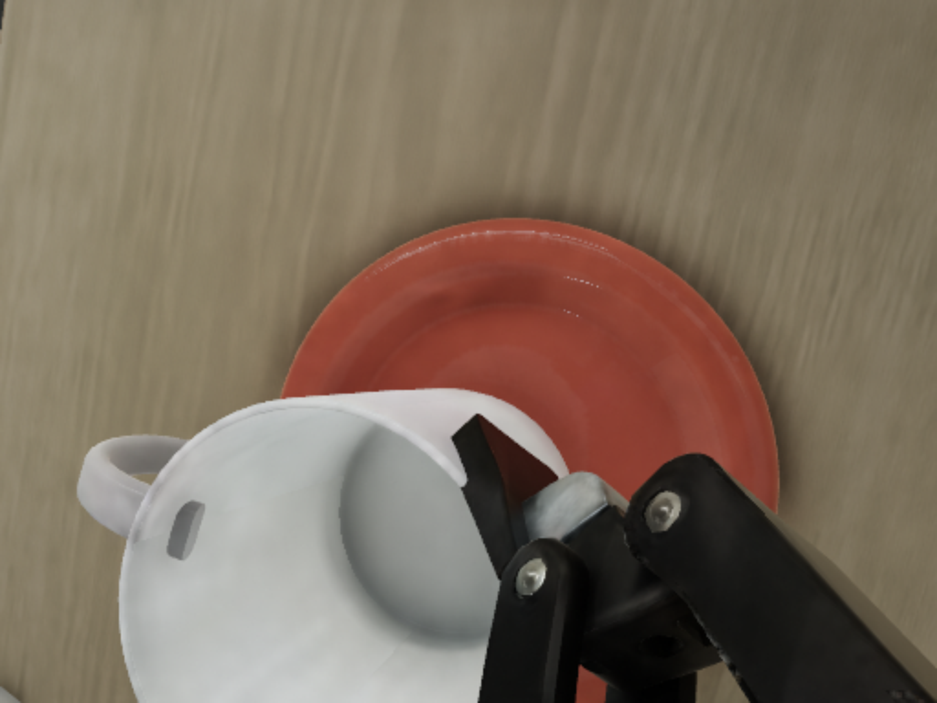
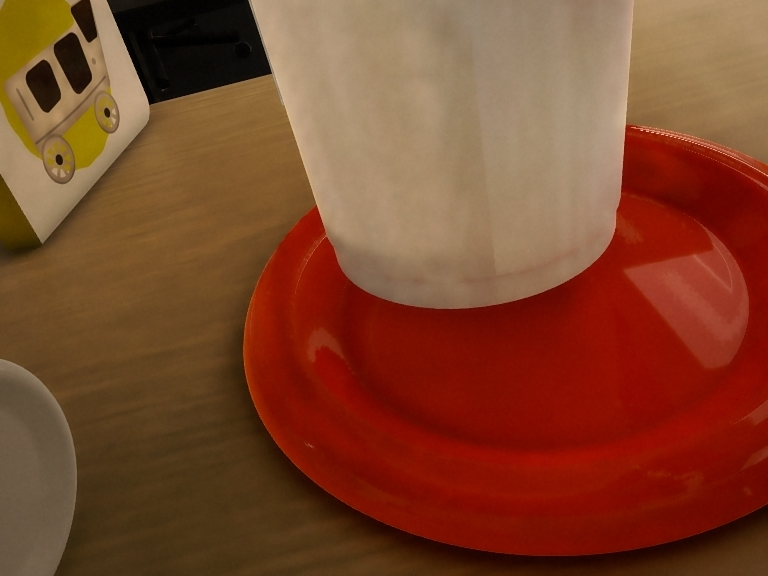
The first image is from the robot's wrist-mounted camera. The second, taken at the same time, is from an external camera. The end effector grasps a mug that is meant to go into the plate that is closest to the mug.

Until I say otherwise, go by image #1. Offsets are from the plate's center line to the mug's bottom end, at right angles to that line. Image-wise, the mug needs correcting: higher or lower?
Higher
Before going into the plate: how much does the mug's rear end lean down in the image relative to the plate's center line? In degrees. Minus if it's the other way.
-2
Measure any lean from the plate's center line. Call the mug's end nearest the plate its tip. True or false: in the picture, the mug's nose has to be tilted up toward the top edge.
True
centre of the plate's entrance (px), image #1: (506, 480)
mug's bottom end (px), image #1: (456, 512)
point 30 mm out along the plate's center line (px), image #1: (485, 508)
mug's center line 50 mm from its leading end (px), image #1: (387, 566)
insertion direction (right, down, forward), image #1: [0.20, -0.06, 0.98]
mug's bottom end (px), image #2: (471, 227)
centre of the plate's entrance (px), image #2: (530, 259)
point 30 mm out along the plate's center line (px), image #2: (521, 141)
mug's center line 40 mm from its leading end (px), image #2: (450, 57)
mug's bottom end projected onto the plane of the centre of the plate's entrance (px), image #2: (473, 245)
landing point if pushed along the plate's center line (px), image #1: (461, 507)
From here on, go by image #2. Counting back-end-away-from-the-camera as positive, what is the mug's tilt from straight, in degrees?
4 degrees
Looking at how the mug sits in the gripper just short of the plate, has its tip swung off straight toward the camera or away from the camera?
Its tip has swung 4° toward the camera.
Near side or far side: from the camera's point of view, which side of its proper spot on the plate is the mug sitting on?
Far side
